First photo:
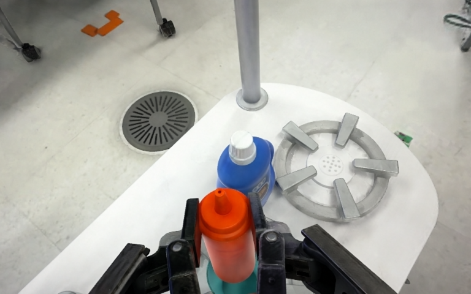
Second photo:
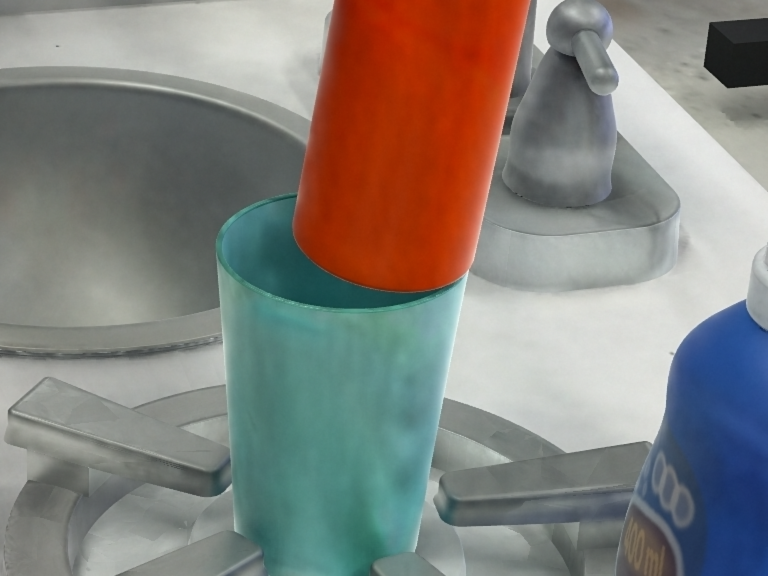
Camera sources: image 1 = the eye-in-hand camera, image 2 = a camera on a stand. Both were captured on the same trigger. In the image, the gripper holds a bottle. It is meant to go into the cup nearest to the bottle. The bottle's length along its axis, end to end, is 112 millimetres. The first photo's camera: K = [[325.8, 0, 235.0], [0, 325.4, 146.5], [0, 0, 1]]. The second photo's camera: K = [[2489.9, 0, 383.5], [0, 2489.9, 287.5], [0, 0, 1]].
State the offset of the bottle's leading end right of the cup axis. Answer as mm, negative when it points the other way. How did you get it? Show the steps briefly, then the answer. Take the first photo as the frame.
Bottom at (233, 261), cup at (236, 271)
Gap along the axis ≈ 2.8 mm
Pushed straight in, it lands at (234, 262)
Its miss has a component of 2.1 px left
Scale that way ≈ 1.22 px/mm
Offset = 2.1 / 1.22 = 1.7 mm
Answer: -1.7
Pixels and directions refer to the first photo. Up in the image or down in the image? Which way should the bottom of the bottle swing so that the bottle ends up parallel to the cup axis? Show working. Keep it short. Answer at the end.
Bottom at (233, 261)
50 mm back along its center line: (229, 236)
If it were straight, that would be at (228, 245)
The difference has a component of 9.2 px up in the image
At about 1.46 px/mm, that's 9.2 / 1.46 = 6.3 mm
Its tail end leans asin(6.3 / 50) = 7° that way, so its bottom points down in the image
Answer: up
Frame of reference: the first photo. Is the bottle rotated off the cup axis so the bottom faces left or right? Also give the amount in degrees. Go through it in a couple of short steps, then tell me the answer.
Bottom at (233, 261)
50 mm back along its center line: (229, 236)
If it were straight, that would be at (228, 245)
The difference has a component of 0.1 px right
At about 1.45 px/mm, that's 0.1 / 1.45 = 0.1 mm
Its tail end leans asin(0.1 / 50) = 0° that way
Answer: 0°
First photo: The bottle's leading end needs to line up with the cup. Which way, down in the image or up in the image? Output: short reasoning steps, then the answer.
Bottom at (233, 261), cup at (236, 271)
Gap along the axis ≈ 2.8 mm
Pushed straight in, it lands at (234, 262)
Its miss has a component of 9.6 px up in the image
Scale that way ≈ 1.28 px/mm
Offset = 9.6 / 1.28 = 7.5 mm
Answer: down
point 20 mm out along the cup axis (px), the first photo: (234, 266)
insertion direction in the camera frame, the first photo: [0.07, 0.52, 0.85]
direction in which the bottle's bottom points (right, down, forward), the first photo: [0.06, 0.62, 0.78]
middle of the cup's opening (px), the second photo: (343, 248)
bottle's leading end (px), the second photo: (382, 243)
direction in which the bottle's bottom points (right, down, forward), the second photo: [-0.17, 0.83, 0.53]
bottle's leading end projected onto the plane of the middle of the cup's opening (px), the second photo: (381, 256)
